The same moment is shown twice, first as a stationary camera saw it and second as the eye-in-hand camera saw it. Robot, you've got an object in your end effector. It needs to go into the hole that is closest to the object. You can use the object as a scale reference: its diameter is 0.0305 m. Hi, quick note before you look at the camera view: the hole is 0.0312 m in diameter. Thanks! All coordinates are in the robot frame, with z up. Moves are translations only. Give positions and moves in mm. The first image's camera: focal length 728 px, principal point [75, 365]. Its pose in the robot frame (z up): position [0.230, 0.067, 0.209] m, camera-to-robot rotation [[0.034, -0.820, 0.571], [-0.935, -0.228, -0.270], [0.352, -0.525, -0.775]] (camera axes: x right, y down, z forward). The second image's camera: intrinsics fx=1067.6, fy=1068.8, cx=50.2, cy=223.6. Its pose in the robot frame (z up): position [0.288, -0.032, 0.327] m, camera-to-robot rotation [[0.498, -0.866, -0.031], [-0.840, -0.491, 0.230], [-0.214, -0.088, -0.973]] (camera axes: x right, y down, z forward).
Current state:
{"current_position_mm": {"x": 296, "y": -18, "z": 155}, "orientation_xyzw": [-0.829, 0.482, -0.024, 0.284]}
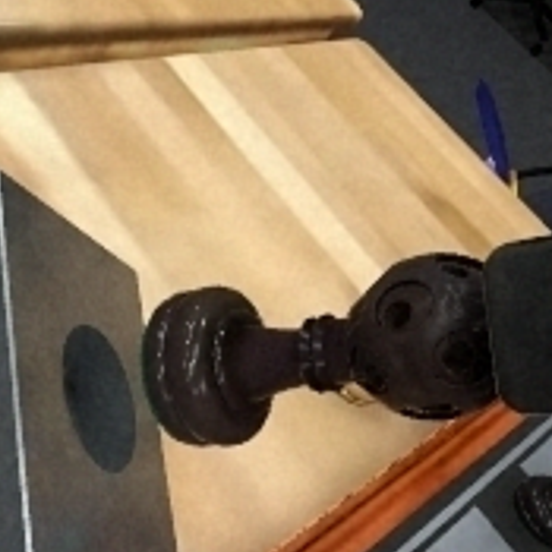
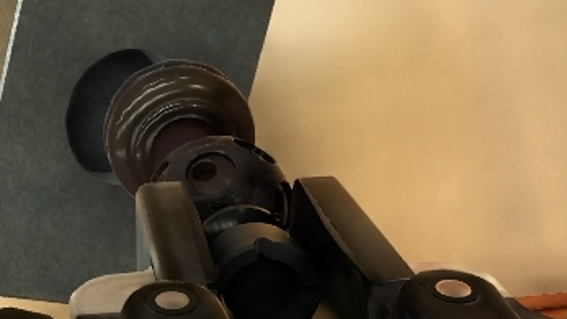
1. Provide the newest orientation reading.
[-0.829, 0.482, -0.024, 0.284]
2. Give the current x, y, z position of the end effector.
{"x": 296, "y": -18, "z": 155}
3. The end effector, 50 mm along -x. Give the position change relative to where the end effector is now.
{"x": -50, "y": 0, "z": 0}
